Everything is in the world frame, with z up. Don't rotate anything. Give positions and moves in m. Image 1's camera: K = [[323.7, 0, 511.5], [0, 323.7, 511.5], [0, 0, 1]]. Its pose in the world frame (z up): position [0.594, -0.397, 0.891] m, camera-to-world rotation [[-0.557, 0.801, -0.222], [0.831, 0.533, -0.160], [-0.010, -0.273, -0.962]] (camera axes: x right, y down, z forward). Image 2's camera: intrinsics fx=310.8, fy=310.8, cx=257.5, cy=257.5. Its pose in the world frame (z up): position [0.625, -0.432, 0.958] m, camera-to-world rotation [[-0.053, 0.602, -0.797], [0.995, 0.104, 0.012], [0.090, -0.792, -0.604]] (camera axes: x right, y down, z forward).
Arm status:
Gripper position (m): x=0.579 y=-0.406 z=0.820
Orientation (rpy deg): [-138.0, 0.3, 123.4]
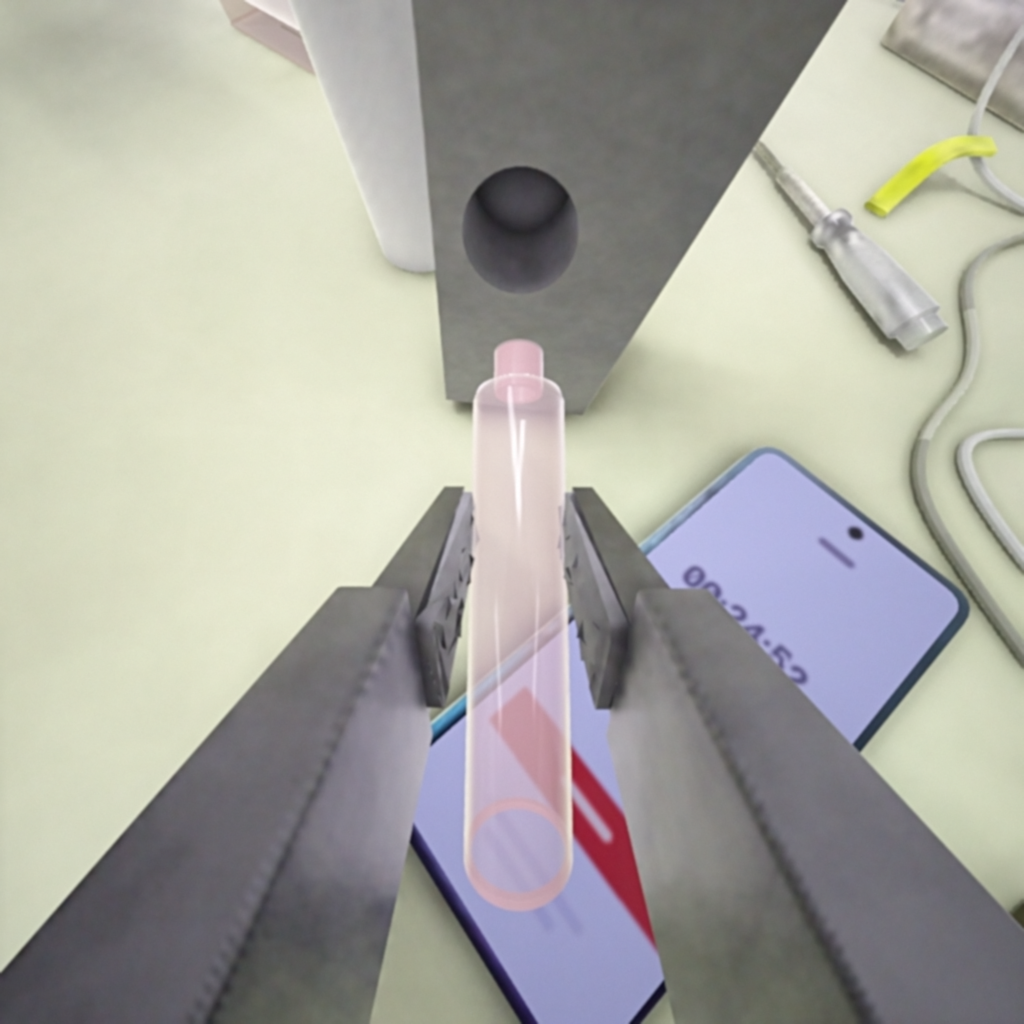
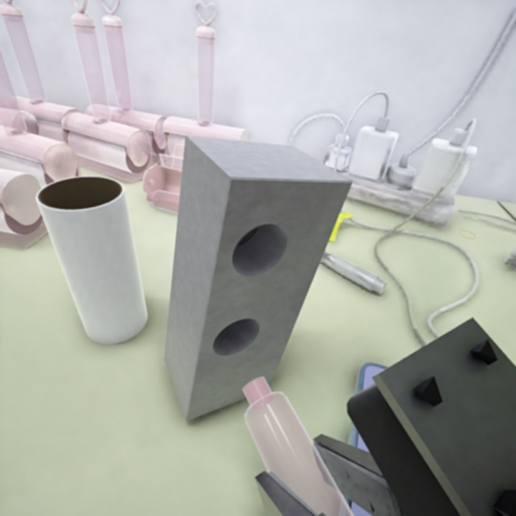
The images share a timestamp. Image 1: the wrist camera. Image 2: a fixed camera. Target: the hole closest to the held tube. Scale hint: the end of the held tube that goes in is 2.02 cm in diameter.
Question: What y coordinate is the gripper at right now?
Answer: -0.406 m
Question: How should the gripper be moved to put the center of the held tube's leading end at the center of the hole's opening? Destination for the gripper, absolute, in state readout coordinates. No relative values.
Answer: x=0.564 y=-0.415 z=0.832
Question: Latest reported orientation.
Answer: [-138.0, 0.3, 123.4]
